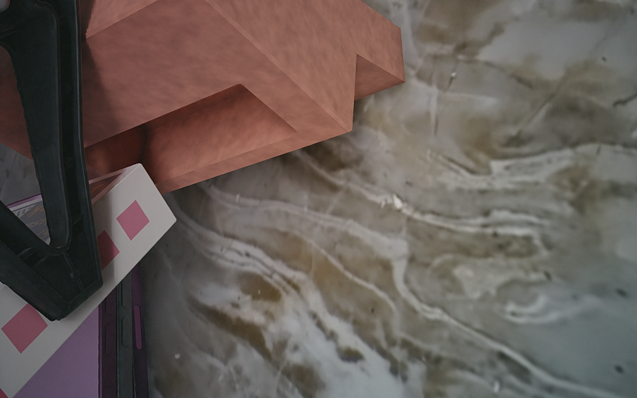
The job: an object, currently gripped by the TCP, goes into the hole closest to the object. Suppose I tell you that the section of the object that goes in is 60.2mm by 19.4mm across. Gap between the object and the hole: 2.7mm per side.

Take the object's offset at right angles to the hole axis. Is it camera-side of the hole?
No.
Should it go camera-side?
Yes.
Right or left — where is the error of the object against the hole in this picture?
Left
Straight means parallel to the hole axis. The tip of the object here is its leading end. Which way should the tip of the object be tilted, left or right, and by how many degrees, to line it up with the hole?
Left, 24 degrees
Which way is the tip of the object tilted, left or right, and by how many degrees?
Right, 24 degrees
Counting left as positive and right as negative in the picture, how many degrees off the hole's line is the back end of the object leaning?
24°
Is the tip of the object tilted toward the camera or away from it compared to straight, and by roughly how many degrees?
Away from the camera, 19°
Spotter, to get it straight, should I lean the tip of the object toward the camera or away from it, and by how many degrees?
Toward the camera, 19°
